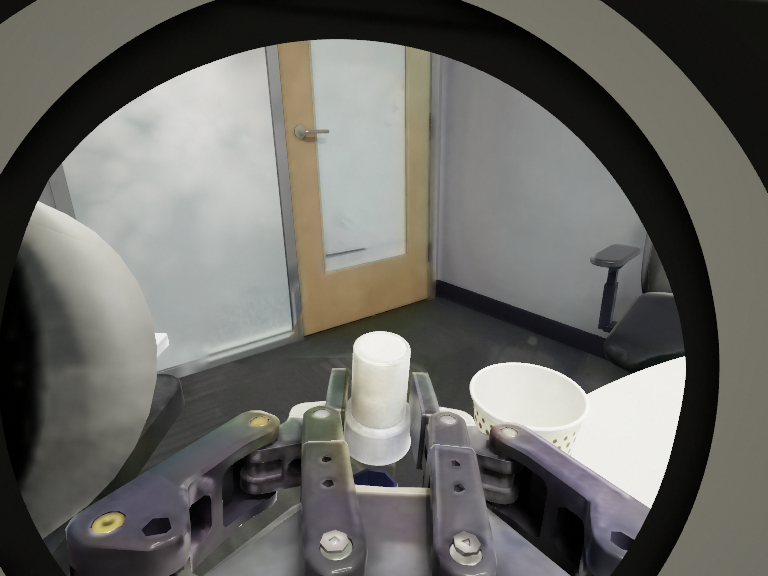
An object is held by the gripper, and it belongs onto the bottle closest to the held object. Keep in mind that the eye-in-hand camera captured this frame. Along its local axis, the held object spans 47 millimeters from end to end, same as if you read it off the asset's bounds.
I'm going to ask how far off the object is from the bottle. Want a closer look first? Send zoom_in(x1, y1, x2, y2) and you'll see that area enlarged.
zoom_in(210, 286, 500, 576)
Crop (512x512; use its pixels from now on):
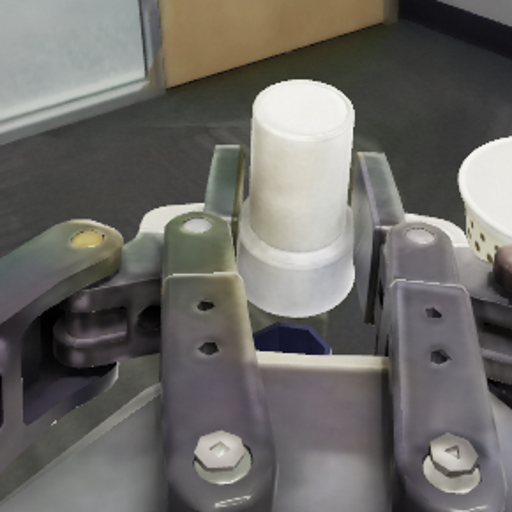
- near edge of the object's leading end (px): (295,318)
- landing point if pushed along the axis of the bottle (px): (296,349)
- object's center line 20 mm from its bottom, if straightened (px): (291,196)
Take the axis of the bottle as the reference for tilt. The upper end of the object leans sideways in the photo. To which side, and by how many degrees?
Right, 4°
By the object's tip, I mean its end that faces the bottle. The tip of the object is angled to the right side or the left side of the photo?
It is angled to the left side.
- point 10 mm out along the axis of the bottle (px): (283,322)
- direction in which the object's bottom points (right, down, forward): [-0.06, 0.88, 0.47]
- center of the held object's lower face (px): (293,268)
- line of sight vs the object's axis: 43°
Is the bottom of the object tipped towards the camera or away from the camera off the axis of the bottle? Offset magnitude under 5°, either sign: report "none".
away
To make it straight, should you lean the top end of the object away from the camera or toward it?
away
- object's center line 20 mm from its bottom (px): (298,204)
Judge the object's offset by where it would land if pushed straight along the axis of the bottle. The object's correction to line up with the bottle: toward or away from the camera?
Toward
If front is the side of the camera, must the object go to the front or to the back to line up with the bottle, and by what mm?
To the front, 2 mm.
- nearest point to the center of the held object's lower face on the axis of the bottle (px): (281,273)
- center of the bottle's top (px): (284,355)
